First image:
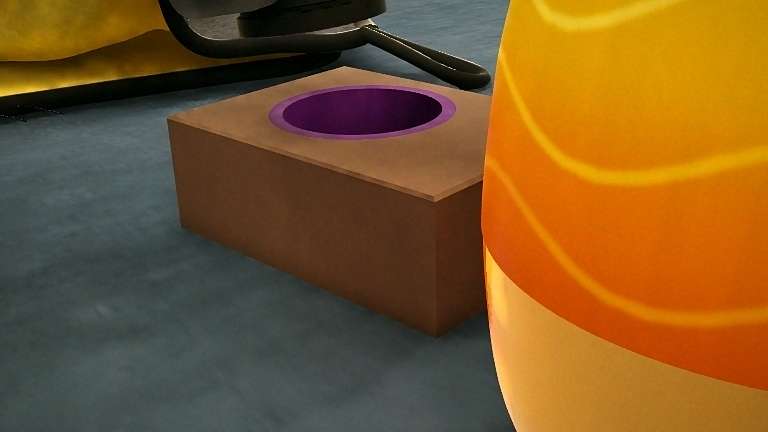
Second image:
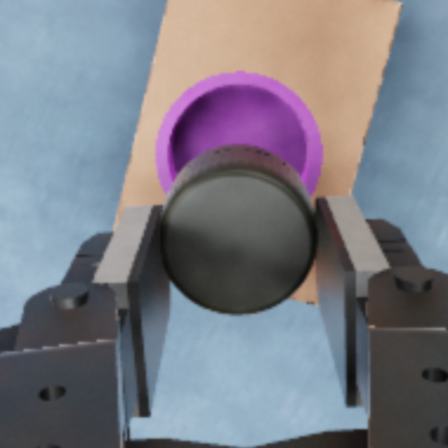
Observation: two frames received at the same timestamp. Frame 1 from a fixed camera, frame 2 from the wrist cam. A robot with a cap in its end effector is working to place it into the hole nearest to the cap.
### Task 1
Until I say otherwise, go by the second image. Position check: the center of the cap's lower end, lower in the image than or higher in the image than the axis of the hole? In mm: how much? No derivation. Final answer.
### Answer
10.1 mm lower
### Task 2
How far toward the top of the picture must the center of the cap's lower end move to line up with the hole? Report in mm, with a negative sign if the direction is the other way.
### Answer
10.1
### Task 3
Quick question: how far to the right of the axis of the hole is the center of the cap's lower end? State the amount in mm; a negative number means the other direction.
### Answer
0.0
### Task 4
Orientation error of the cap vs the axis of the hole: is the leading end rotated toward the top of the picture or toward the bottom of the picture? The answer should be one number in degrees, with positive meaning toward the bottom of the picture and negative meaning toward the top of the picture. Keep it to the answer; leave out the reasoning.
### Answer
-8
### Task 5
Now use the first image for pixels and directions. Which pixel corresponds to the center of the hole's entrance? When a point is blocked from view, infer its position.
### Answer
(362, 109)
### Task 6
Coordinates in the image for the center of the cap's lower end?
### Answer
(313, 23)
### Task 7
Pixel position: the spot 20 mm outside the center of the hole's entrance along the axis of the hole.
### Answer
(357, 6)
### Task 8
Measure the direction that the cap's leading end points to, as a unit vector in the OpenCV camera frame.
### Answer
[0.16, 0.93, 0.32]
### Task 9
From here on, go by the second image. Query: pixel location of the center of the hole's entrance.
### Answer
(238, 155)
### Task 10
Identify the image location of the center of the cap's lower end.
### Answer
(238, 214)
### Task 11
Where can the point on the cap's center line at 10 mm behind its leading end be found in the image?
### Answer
(237, 231)
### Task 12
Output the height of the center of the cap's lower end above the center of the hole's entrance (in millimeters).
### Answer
16.1
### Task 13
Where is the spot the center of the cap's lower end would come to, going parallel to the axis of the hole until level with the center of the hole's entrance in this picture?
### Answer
(239, 201)
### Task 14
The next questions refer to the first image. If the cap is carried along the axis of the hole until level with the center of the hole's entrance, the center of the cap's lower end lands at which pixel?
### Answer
(318, 104)
